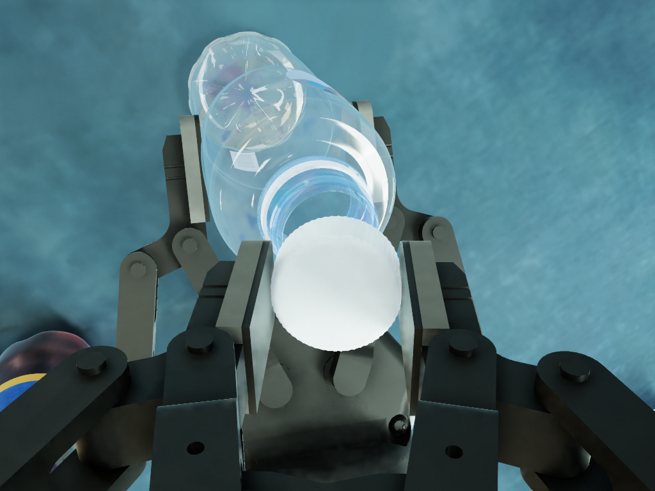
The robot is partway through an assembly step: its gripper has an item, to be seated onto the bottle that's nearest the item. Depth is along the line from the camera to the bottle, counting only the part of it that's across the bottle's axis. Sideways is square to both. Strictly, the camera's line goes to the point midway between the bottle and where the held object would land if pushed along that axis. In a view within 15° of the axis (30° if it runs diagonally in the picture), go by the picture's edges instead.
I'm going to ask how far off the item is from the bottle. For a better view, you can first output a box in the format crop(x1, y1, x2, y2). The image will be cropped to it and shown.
crop(210, 150, 450, 390)
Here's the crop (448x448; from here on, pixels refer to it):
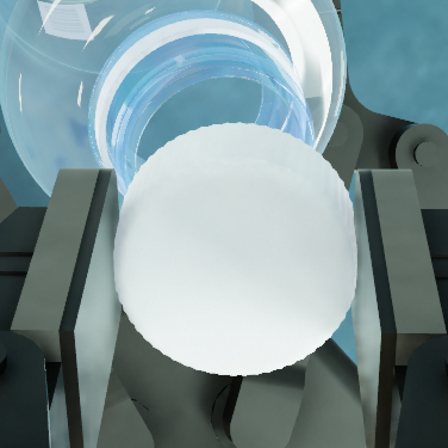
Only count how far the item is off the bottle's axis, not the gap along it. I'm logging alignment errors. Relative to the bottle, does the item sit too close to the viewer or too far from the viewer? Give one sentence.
It sits too far from the viewer.
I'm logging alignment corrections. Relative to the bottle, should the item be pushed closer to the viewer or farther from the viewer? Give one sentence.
It should be pushed closer to the viewer.
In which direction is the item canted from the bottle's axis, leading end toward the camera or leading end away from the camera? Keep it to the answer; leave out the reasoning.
Away
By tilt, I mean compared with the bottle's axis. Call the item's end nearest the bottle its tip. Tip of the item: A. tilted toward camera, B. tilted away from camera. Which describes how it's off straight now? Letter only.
B
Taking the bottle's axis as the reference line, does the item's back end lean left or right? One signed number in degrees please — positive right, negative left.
-13
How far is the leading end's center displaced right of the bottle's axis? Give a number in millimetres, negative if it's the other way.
-3
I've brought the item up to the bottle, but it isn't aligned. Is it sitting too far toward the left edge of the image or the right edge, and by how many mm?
The left edge, 3 mm
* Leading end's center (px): (237, 231)
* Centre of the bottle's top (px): (221, 159)
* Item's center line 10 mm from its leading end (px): (235, 267)
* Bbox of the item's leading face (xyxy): [119, 121, 356, 334]
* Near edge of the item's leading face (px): (186, 131)
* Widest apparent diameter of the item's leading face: 237 px
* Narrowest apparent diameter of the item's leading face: 211 px
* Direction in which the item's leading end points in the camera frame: [0.04, -0.41, 0.91]
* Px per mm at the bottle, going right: 7.2
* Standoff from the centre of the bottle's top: 12 mm
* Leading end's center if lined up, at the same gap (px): (240, 193)
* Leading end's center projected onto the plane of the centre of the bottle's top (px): (218, 195)
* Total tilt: 15°
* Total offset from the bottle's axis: 6 mm
